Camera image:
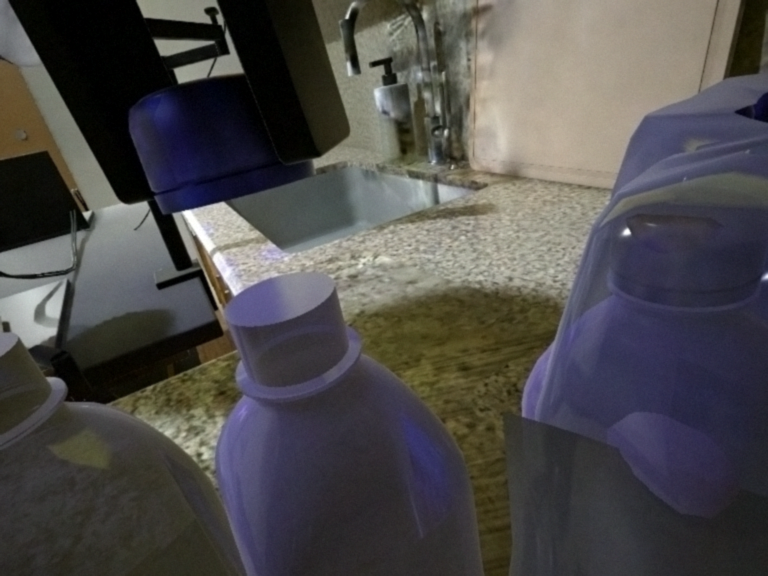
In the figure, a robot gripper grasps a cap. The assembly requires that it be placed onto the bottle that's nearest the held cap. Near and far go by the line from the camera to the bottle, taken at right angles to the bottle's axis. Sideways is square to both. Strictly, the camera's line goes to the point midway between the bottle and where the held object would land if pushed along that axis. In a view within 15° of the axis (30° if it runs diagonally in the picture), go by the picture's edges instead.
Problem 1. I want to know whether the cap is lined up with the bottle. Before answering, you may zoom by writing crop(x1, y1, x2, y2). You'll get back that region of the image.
crop(90, 10, 460, 380)
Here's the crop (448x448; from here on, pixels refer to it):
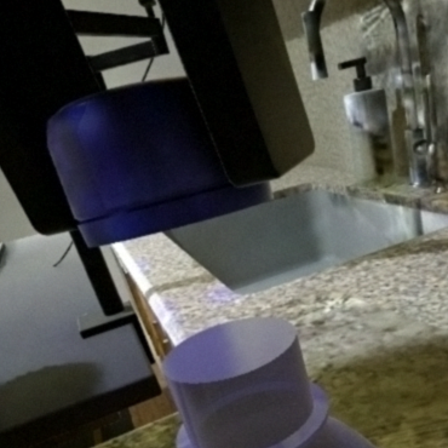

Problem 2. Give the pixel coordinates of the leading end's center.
(184, 221)

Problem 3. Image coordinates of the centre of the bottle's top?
(229, 346)

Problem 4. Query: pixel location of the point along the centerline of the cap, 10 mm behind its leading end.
(163, 159)

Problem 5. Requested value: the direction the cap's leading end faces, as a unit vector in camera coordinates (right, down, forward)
[0.23, 0.92, 0.32]

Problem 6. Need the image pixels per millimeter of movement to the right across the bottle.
5.4

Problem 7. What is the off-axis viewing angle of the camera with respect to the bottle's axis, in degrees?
66.2 degrees

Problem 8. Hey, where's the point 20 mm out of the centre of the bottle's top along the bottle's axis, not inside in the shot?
(197, 246)

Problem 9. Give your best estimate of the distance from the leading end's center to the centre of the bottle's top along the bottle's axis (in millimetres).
25.1 mm

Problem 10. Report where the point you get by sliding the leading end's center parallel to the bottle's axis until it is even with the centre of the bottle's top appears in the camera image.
(227, 351)

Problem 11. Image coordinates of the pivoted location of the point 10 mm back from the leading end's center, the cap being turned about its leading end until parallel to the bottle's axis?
(164, 159)

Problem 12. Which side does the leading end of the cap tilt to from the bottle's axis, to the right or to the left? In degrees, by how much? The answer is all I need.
right, 0.9 degrees

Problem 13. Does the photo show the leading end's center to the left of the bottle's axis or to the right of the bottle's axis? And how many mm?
left, 0.8 mm

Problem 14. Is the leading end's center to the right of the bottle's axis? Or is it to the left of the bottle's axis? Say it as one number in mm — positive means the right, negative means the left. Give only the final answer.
-0.8

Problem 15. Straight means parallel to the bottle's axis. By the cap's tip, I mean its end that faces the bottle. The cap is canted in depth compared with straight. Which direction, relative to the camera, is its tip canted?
Toward the camera

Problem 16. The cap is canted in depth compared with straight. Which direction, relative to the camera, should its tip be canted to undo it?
Away from the camera

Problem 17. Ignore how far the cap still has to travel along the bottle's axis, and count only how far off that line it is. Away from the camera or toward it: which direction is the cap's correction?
Away from the camera.

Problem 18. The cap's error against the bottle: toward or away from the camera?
Toward
